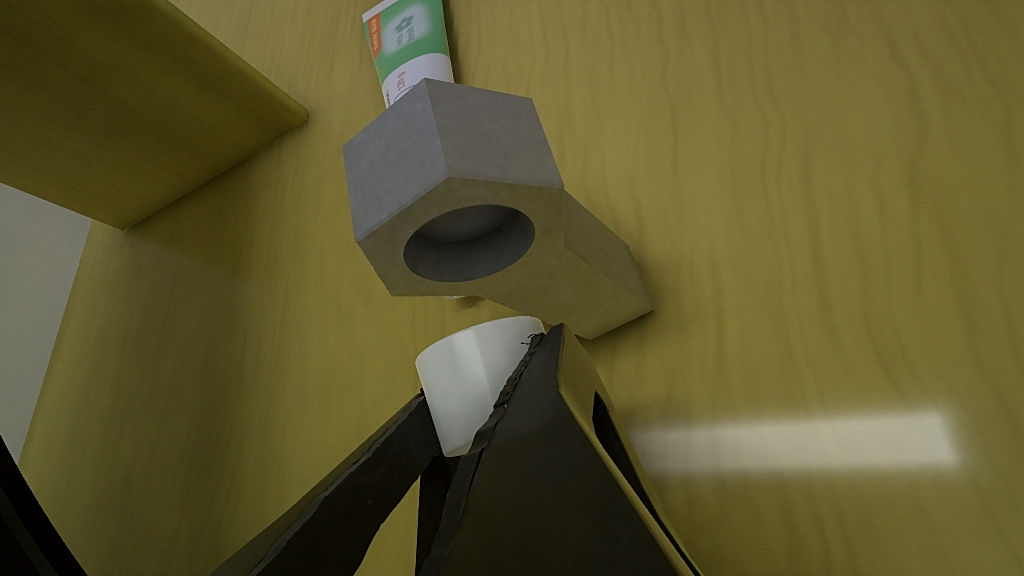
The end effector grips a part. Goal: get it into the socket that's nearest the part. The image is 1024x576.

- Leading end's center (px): [479, 343]
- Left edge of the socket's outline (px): [404, 262]
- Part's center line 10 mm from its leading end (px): [495, 392]
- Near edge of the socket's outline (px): [461, 207]
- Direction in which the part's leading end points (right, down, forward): [-0.32, -0.89, 0.33]
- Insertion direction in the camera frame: [-0.24, -0.85, 0.46]
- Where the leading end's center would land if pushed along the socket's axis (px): [460, 263]
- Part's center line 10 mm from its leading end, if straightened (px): [490, 391]

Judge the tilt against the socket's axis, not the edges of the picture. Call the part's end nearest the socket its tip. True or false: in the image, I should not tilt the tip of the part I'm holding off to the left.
True

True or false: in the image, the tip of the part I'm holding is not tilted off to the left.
False

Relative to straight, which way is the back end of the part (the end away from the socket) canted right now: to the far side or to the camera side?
Far side

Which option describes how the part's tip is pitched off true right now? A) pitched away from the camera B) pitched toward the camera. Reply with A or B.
B

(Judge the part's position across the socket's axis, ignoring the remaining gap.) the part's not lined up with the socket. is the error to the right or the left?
to the left

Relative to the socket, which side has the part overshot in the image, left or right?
Left

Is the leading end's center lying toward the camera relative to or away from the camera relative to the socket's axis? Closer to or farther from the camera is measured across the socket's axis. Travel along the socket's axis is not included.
Away

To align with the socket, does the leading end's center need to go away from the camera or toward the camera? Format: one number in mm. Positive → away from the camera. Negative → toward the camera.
-5.3
